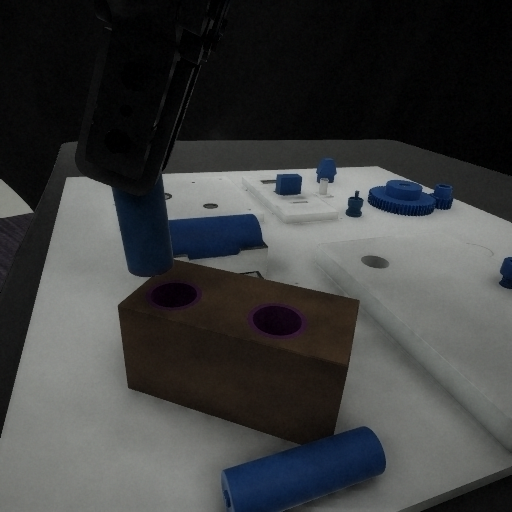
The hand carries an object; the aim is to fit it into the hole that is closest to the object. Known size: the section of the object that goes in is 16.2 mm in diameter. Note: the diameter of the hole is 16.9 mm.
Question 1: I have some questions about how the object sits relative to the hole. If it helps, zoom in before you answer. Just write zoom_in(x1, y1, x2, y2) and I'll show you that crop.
zoom_in(50, 180, 210, 340)
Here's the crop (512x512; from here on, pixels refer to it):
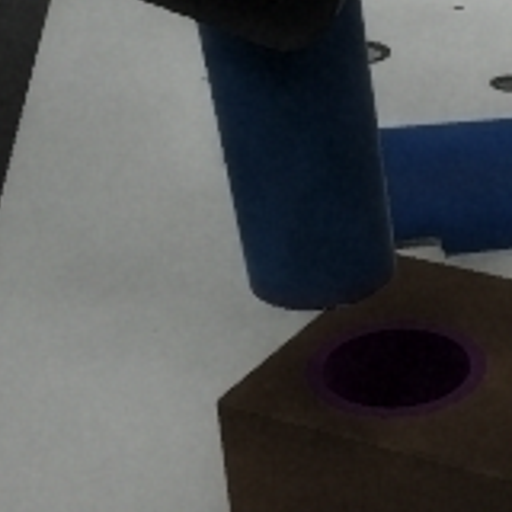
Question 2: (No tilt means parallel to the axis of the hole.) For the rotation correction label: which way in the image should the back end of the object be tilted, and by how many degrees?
Right, 4°
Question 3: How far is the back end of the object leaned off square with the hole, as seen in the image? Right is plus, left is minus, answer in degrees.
-4°
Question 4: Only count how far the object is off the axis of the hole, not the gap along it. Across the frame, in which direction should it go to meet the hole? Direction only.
right
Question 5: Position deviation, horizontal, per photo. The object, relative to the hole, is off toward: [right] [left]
Left
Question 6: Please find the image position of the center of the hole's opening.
x=397, y=366
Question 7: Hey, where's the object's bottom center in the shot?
x=324, y=276
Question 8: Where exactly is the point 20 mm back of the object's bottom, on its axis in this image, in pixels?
x=297, y=108
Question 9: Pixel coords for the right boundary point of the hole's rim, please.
x=470, y=360
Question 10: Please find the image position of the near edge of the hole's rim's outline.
x=401, y=407
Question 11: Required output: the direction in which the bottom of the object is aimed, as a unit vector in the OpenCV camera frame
[0.01, 0.88, 0.47]
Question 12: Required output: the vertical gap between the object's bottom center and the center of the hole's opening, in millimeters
11.7 mm
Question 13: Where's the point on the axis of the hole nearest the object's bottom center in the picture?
x=393, y=278
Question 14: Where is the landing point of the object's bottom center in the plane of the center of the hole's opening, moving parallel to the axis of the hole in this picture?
x=331, y=365
